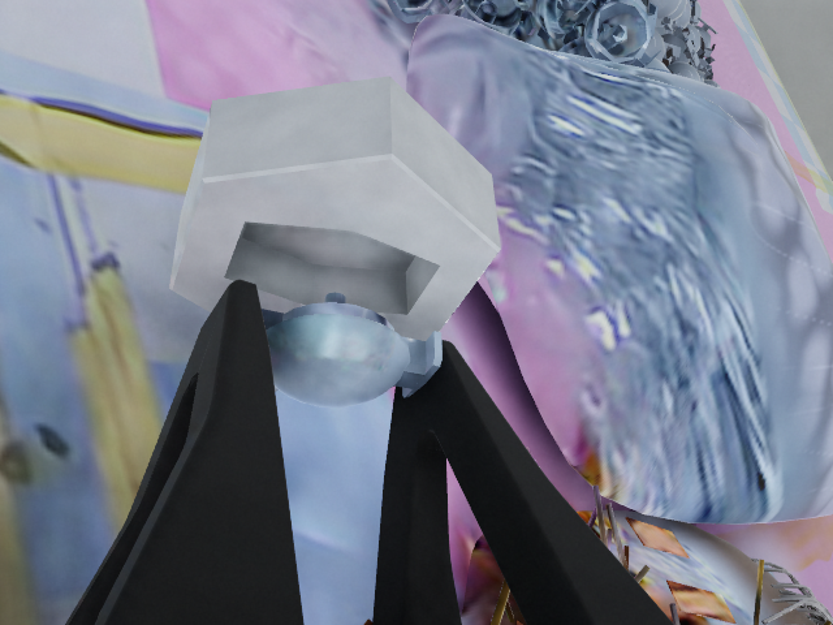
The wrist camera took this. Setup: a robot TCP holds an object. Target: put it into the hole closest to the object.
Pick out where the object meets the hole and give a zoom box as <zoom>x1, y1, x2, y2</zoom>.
<zoom>110, 100, 550, 540</zoom>
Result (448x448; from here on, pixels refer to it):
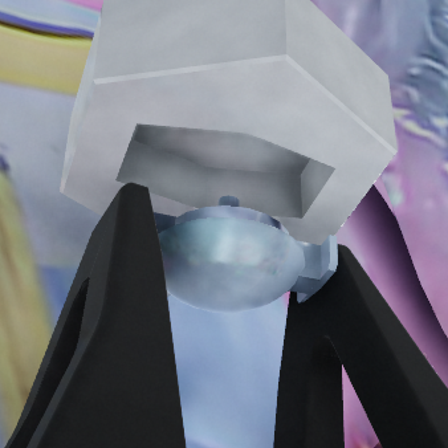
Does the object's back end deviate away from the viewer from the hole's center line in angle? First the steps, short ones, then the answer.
Leading end at (228, 201)
10 mm back along its center line: (226, 254)
If it were straight, that would be at (227, 252)
The difference has a component of 1.6 px away from the viewer
At about 3.48 px/mm, that's 1.6 / 3.48 = 0.5 mm
Its back end leans asin(0.5 / 10) = 3° that way, so its leading end points toward the viewer
Answer: Yes
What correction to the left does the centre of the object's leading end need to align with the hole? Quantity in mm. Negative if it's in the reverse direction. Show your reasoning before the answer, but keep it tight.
Leading end at (228, 201), hole at (225, 174)
Gap along the axis ≈ 6.9 mm
Pushed straight in, it lands at (229, 168)
Its miss has a component of 3.6 px to the right
Scale that way ≈ 5.96 px/mm
Offset = 3.6 / 5.96 = 0.6 mm
Answer: 0.6
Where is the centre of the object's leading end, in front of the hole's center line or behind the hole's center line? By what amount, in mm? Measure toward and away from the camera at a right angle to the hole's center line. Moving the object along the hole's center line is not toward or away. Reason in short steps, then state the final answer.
Leading end at (228, 201), hole at (225, 174)
Gap along the axis ≈ 6.9 mm
Pushed straight in, it lands at (229, 168)
Its miss has a component of 5.8 px toward the viewer
Scale that way ≈ 3.68 px/mm
Offset = 5.8 / 3.68 = 1.6 mm
Answer: 1.6 mm in front
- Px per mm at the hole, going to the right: 5.9
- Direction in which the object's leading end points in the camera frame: [-0.01, -0.84, 0.54]
